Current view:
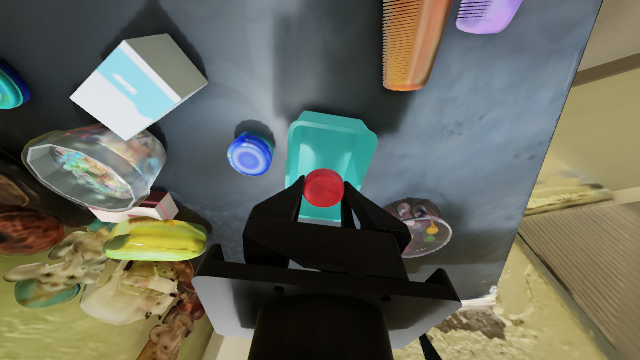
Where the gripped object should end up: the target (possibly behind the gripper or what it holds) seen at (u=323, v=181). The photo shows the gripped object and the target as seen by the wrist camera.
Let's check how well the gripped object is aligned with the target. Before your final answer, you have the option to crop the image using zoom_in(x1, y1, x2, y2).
zoom_in(260, 80, 450, 270)
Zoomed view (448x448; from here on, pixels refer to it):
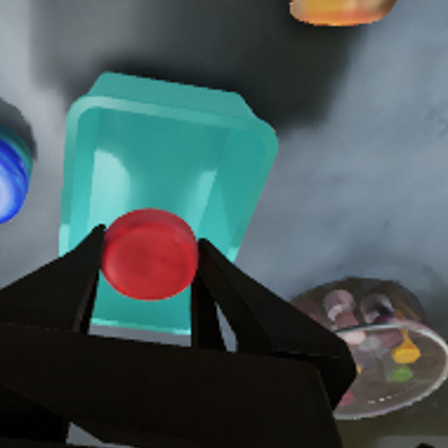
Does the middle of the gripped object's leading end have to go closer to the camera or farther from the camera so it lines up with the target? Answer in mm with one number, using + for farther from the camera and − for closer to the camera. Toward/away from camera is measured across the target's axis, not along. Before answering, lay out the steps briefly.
Leading end at (149, 248), target at (150, 239)
Gap along the axis ≈ 5.5 mm
Pushed straight in, it lands at (149, 238)
Its miss has a component of 1.3 px closer to the camera
Scale that way ≈ 1.99 px/mm
Offset = 1.3 / 1.99 = 0.7 mm
So: +0.7
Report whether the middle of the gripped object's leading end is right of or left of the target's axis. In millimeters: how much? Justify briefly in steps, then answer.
Leading end at (149, 248), target at (150, 239)
Gap along the axis ≈ 5.5 mm
Pushed straight in, it lands at (149, 238)
Its miss has a component of 0.5 px left
Scale that way ≈ 2.65 px/mm
Offset = 0.5 / 2.65 = 0.2 mm
So: Left, 0.2 mm
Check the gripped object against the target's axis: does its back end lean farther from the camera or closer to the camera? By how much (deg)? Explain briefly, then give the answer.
If it were straight, the gripped object would be seen about 42° from end-on
It's seen about 36° from end-on
Its back end leans 42 - 36 = 6° closer to the camera, so its leading end points farther from the camera
So: Closer, 6°
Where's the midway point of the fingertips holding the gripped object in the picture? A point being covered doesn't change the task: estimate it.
(149, 245)
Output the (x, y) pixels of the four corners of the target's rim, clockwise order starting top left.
(78, 102), (273, 134), (197, 331), (63, 314)
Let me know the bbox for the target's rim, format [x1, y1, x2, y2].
[63, 102, 273, 331]
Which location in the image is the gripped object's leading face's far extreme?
(148, 285)
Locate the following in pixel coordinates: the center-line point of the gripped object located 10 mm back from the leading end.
(149, 265)
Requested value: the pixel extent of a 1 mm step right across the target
2.6
